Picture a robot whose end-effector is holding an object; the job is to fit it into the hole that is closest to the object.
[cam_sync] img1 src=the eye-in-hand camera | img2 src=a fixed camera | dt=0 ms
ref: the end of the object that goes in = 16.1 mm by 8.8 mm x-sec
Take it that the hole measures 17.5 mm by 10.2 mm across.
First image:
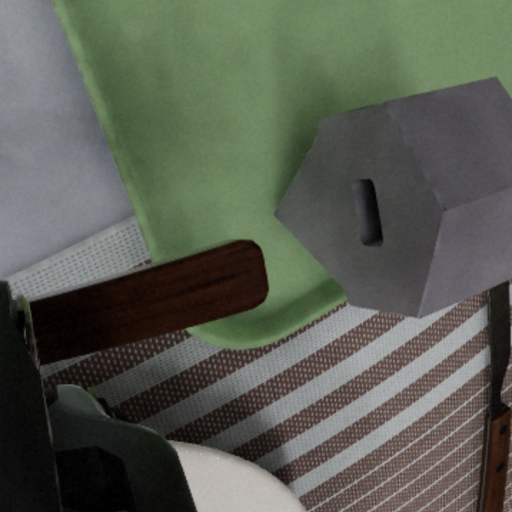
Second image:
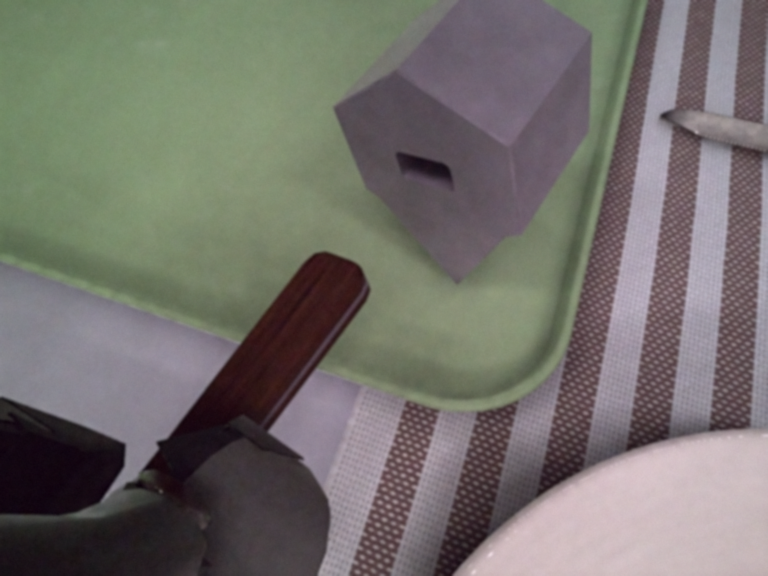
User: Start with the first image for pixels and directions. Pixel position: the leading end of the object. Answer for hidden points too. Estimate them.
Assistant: [259, 268]
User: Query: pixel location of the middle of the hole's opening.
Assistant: [367, 212]
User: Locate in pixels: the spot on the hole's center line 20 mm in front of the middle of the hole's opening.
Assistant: [305, 231]
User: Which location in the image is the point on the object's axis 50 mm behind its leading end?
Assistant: [50, 326]
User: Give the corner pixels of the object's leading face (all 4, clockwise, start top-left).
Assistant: [246, 238], [262, 240], [273, 298], [256, 294]
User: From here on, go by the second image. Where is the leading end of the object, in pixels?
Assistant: [347, 265]
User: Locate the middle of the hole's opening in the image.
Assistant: [424, 171]
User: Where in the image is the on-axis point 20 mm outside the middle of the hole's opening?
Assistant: [383, 224]
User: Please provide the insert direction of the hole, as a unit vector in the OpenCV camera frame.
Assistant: [0.55, -0.75, 0.36]
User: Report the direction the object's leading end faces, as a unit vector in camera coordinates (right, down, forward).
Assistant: [0.54, -0.76, 0.37]
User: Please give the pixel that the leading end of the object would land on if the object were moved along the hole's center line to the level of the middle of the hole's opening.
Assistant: [433, 156]
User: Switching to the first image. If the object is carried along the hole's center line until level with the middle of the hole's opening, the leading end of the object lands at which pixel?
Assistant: [385, 229]
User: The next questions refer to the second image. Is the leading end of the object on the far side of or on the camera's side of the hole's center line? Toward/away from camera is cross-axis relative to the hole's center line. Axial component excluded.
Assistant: Camera's side
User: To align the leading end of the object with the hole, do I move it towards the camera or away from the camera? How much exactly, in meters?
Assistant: Away, 0.0079 m
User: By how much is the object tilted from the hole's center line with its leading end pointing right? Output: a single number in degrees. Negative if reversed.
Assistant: -1
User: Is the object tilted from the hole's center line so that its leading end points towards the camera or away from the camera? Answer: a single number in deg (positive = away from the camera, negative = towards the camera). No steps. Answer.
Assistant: +1
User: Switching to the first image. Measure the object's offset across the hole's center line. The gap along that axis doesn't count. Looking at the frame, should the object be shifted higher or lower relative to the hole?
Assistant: Higher
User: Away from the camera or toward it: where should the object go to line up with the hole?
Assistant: Away from it
